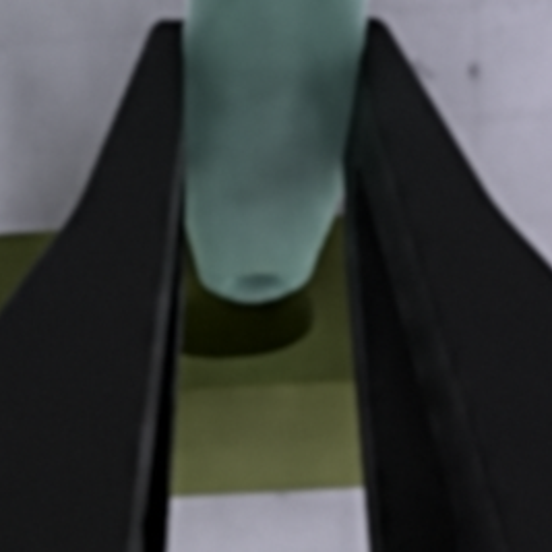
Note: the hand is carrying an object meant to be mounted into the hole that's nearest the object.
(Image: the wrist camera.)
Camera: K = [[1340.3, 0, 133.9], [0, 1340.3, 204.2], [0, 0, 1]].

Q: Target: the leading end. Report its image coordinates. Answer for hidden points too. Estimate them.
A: (252, 291)

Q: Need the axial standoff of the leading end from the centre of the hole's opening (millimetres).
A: 4 mm

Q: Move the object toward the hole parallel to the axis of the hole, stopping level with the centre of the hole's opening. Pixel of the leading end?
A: (251, 303)

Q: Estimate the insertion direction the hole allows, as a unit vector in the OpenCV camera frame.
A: [0.04, 0.51, 0.86]

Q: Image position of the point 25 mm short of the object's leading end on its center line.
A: (260, 201)

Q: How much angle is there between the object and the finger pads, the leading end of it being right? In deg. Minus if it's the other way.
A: 0

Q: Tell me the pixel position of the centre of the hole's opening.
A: (229, 316)

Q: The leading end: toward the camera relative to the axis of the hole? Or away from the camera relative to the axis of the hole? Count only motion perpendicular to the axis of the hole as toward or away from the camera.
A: Away

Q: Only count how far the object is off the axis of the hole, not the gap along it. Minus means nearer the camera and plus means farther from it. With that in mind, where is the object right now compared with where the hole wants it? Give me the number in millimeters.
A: +2 mm

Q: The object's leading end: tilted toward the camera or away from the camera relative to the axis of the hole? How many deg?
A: Away, 2°

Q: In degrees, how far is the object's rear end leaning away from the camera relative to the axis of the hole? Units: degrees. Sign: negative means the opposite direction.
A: -2

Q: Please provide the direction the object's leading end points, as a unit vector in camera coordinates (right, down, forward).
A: [0.04, 0.48, 0.88]

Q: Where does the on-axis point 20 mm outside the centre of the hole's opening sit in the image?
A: (232, 243)

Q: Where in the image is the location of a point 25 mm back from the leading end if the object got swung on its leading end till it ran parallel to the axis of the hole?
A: (259, 193)

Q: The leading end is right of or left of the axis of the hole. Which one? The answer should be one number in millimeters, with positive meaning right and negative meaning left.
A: 3

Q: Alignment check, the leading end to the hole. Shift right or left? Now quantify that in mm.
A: Left, 3 mm

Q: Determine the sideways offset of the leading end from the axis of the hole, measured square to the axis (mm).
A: 4 mm
